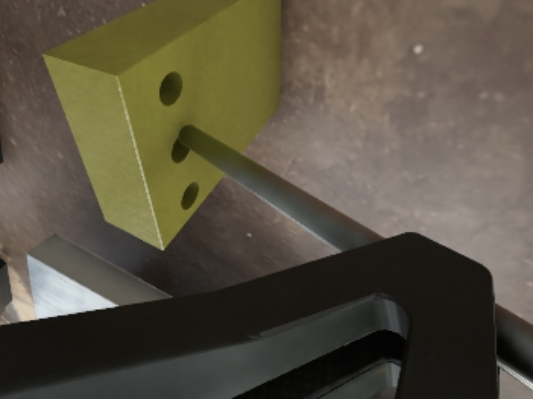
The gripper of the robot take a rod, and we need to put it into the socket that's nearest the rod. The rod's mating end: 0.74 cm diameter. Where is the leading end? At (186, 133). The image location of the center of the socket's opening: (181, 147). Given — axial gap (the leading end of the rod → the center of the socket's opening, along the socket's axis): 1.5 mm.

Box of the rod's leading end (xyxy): [177, 123, 196, 143]
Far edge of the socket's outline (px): (189, 150)
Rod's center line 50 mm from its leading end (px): (275, 190)
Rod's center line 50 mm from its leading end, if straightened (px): (321, 180)
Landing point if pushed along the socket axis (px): (183, 132)
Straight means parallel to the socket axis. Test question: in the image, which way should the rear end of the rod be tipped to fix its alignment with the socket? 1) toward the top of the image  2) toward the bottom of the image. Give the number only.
1
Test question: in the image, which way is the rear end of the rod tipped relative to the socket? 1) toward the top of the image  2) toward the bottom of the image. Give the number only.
2
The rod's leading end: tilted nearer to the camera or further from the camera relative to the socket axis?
Further
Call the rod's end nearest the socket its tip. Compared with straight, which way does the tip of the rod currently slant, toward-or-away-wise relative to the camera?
Away from the camera
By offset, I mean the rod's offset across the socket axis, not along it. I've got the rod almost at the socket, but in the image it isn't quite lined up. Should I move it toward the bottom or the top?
bottom
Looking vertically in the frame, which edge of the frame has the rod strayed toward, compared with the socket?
The top edge
